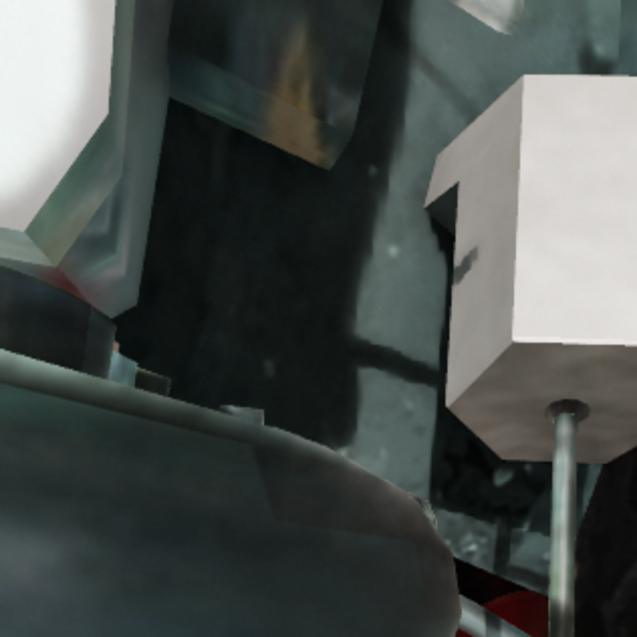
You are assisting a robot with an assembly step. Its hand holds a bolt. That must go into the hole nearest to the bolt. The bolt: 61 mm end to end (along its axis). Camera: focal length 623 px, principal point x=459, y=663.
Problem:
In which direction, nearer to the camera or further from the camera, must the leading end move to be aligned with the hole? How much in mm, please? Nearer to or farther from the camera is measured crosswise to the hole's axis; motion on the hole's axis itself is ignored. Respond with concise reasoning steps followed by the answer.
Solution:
Leading end at x=565, y=417, hole at x=567, y=412
Gap along the axis ≈ 1.2 mm
Pushed straight in, it lands at x=566, y=411
Its miss has a component of 0.7 px nearer to the camera
Scale that way ≈ 2.98 px/mm
Offset = 0.7 / 2.98 = 0.2 mm
So: further, 0.2 mm
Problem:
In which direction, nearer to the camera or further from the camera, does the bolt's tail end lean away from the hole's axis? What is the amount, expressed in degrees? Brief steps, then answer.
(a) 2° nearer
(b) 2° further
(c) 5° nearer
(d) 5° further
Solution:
Leading end at x=565, y=417
30 mm back along its center line: x=562, y=571
If it were straight, that would be at x=561, y=573
The difference has a component of 2.1 px nearer to the camera
At about 1.71 px/mm, that's 2.1 / 1.71 = 1.2 mm
Its tail end leans asin(1.2 / 30) = 2° that way, so its leading end points further from the camera
So: a
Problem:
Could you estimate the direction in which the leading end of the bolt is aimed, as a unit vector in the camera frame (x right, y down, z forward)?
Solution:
[0.05, -0.98, 0.19]
